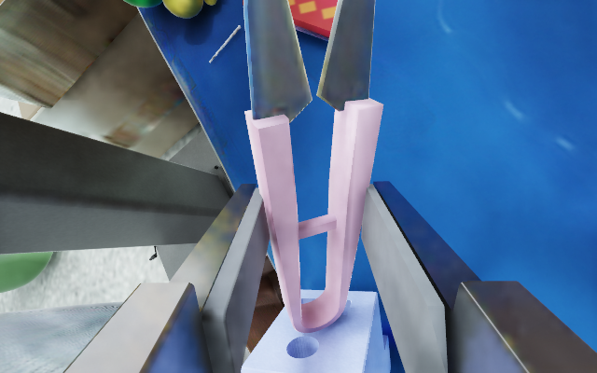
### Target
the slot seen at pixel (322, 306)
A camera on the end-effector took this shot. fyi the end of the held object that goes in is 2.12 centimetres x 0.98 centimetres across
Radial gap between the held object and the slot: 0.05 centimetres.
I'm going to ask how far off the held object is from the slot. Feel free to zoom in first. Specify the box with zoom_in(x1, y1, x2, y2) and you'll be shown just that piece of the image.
zoom_in(160, 103, 430, 373)
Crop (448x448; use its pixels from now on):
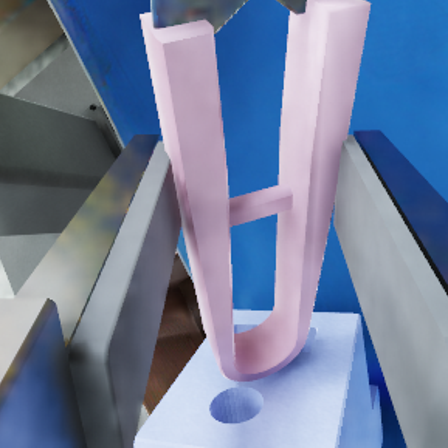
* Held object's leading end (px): [255, 357]
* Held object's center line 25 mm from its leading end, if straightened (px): [238, 246]
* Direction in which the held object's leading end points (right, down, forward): [0.03, 0.83, 0.56]
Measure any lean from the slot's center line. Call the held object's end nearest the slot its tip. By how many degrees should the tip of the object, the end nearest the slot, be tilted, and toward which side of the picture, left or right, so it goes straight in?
5.4° to the right
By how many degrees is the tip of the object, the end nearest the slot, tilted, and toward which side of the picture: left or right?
5.4° to the left
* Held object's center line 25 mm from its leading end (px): [255, 281]
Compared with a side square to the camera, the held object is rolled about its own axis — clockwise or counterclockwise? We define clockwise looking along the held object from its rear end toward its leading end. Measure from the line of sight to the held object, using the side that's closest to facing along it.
Counterclockwise
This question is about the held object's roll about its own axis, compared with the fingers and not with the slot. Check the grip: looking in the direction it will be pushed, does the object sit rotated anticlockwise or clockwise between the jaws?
It sits rotated anticlockwise between the jaws.
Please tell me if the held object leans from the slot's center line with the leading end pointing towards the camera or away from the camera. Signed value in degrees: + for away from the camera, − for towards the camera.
28.0
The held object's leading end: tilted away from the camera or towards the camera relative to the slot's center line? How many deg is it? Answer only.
Away, 28.0 degrees
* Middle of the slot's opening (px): [269, 337]
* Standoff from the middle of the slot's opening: 3.7 mm
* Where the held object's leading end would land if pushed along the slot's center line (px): [258, 373]
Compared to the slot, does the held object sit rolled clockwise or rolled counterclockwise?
Counterclockwise
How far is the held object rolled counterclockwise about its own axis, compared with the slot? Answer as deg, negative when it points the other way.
38.5
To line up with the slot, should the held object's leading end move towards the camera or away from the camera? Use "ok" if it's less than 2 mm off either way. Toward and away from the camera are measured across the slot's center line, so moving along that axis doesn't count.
Away
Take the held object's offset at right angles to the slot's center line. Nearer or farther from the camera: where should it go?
farther
